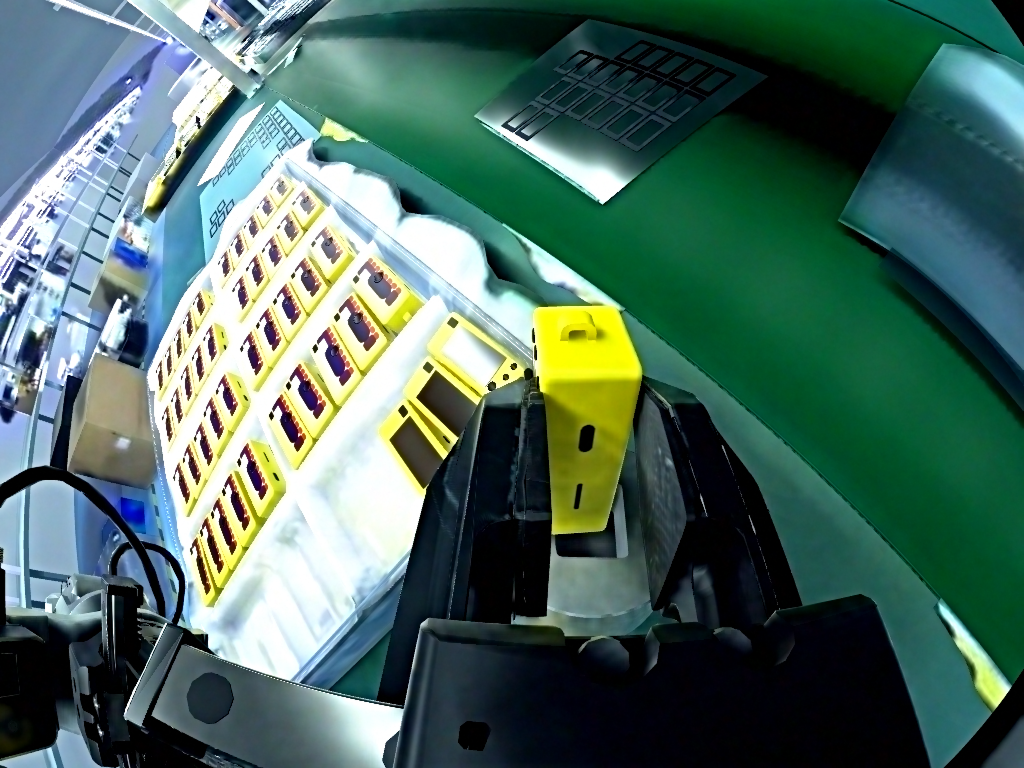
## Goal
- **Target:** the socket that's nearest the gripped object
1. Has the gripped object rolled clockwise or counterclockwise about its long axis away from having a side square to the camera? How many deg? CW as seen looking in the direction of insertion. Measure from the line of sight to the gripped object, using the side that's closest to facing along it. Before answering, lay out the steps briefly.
Across its leading end, its midline runs from [534, 501] to [599, 497]
Square to the camera, that would run from [534, 496] to [599, 503]
So it's rolled about 12° counterclockwise
Answer: 12 degrees counterclockwise

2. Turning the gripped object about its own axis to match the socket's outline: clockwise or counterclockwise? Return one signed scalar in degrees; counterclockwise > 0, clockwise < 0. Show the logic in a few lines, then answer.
Across its leading end, its midline runs from [534, 501] to [599, 497]
Matched to the socket, that would run from [534, 498] to [599, 500]
So it's rolled about 6° counterclockwise
Answer: -6

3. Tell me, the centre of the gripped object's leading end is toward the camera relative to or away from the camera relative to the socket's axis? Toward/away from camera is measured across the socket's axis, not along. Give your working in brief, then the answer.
Leading end at [567, 499], socket at [590, 518]
Gap along the axis ≈ 1.4 mm
Pushed straight in, it lands at [566, 502]
Its miss has a component of 10.8 px away from the camera
Scale that way ≈ 2.73 px/mm
Offset = 10.8 / 2.73 = 4.0 mm
Answer: away

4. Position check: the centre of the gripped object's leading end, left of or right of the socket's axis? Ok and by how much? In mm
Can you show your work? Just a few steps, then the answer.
Leading end at [567, 499], socket at [590, 518]
Gap along the axis ≈ 1.4 mm
Pushed straight in, it lands at [566, 502]
Its miss has a component of 26.9 px left
Scale that way ≈ 3.28 px/mm
Offset = 26.9 / 3.28 = 8.2 mm
Answer: 8.2 mm left

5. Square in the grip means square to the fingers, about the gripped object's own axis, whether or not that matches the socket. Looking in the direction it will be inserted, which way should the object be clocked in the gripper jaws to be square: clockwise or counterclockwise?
Clockwise

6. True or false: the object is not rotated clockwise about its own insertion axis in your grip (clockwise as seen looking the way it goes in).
True
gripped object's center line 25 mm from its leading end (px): [573, 446]
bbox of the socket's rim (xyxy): [554, 481, 628, 557]
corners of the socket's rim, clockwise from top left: [556, 481], [621, 483], [628, 557], [554, 556]
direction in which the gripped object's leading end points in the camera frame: [0.03, 0.75, 0.66]
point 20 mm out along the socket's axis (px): [600, 478]
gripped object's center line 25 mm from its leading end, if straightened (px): [575, 446]
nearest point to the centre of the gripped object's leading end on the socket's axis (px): [591, 515]
